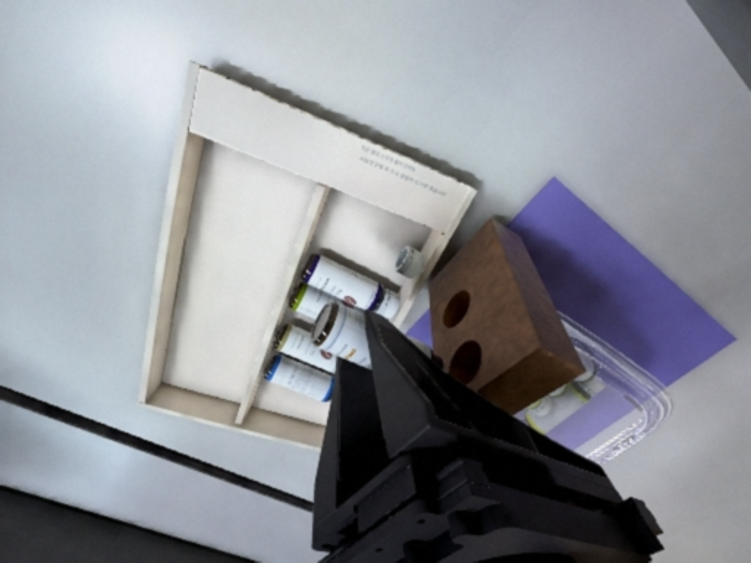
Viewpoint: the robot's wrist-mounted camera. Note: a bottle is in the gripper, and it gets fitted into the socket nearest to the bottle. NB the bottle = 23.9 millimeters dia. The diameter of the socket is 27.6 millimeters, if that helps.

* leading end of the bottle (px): (433, 371)
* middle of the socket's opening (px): (464, 363)
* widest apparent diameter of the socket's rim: 50 px
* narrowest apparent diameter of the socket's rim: 29 px
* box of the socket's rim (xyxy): [448, 340, 481, 387]
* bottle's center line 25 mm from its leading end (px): (396, 355)
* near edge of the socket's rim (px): (478, 369)
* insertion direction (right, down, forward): [0.86, 0.45, 0.26]
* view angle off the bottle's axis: 56°
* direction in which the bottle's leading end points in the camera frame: [0.83, 0.43, 0.34]
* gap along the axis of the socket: 14.2 mm
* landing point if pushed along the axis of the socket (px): (453, 380)
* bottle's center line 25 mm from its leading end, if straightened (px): (395, 353)
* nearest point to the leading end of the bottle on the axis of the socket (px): (444, 353)
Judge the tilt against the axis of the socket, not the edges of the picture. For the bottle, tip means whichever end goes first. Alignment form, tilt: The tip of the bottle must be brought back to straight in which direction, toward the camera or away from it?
The tip must be brought back 5° toward the camera.
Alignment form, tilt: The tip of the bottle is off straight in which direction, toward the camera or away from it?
The tip is off straight by 5° away from the camera.
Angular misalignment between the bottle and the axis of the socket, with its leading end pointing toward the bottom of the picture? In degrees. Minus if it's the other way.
-1
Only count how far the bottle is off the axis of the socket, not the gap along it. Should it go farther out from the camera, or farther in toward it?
Farther in toward the camera, 3.1 mm.
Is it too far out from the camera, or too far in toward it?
Too far out from the camera, 3.1 mm.
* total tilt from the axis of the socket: 5°
